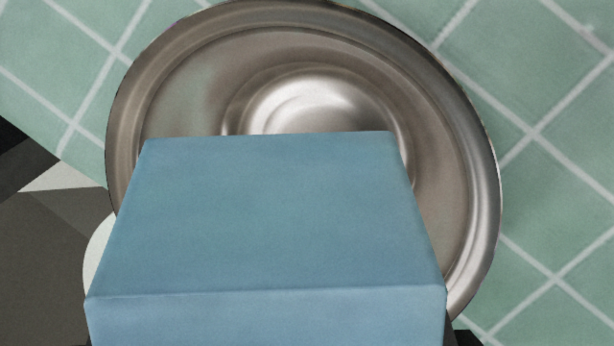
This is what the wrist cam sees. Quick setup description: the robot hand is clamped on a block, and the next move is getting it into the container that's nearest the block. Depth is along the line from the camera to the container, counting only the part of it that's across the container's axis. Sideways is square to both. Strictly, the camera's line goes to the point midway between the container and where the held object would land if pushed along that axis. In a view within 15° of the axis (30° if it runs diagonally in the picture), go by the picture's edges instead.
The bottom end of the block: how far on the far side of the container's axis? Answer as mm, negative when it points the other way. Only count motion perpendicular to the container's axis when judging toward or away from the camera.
-1.5
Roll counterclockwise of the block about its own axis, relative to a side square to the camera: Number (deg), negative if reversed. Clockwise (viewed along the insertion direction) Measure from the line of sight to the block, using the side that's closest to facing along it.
3
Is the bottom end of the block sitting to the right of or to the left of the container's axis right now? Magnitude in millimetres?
1.3 mm right
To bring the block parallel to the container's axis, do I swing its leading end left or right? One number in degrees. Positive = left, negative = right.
-15
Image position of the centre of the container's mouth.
(290, 202)
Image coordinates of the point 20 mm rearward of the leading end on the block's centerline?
(273, 282)
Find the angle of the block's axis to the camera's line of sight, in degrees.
34
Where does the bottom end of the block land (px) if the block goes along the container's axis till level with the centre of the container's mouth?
(296, 201)
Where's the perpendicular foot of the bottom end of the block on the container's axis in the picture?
(268, 242)
